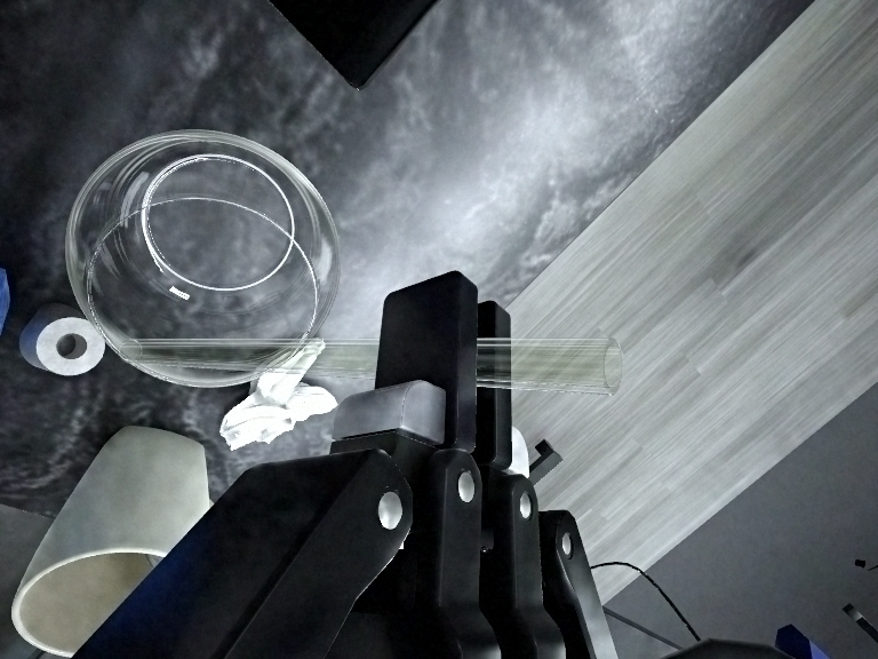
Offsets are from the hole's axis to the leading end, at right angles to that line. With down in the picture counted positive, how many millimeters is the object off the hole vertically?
-3 mm
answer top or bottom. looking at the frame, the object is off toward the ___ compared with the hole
top
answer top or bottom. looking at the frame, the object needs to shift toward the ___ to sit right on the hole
bottom
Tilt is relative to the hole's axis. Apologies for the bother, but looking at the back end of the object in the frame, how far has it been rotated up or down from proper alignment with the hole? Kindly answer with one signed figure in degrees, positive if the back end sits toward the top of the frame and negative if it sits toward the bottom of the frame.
+3.5°
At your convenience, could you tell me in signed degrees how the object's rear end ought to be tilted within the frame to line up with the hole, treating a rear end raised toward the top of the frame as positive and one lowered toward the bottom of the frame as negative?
-3.5°
